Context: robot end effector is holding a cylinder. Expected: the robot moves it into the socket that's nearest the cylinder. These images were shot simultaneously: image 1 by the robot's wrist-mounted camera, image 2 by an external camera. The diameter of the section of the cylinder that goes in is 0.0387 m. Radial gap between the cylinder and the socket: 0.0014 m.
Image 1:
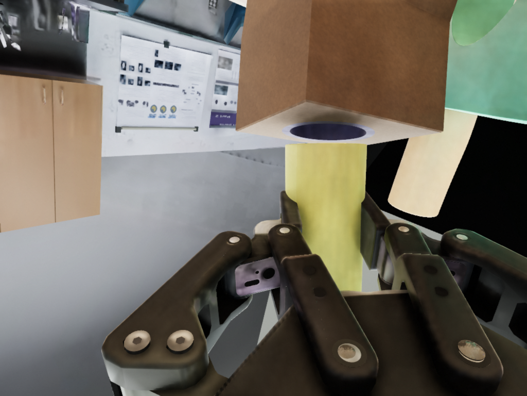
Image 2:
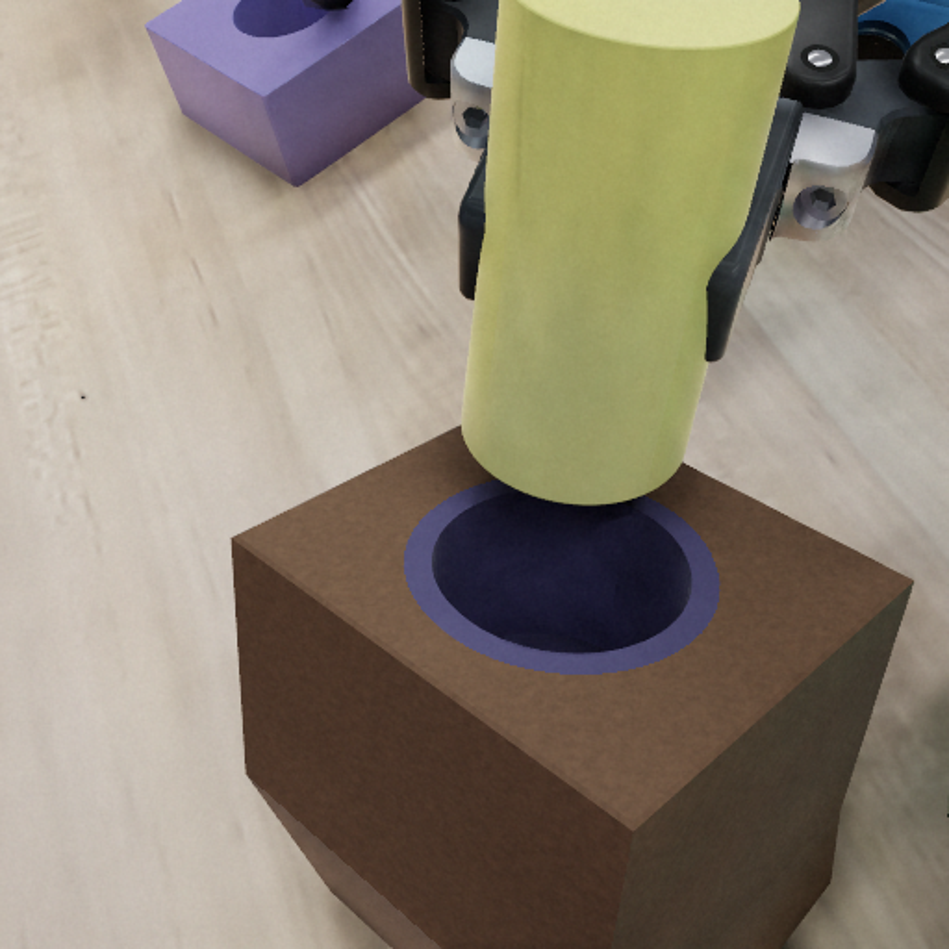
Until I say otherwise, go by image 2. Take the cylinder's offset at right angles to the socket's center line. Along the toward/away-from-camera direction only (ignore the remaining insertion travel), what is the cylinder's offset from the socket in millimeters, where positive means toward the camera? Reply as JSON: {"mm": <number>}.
{"mm": -23.7}

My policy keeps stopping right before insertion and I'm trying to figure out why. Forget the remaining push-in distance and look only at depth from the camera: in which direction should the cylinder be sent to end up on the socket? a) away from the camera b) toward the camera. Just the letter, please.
b

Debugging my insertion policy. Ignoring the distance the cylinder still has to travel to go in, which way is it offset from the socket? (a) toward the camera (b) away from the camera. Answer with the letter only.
b

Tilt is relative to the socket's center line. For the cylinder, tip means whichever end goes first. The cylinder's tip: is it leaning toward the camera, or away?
away

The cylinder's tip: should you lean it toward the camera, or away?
toward

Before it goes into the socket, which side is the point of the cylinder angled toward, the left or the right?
It's angled toward the left.

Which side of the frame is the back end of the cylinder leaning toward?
Right

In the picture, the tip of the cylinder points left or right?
left
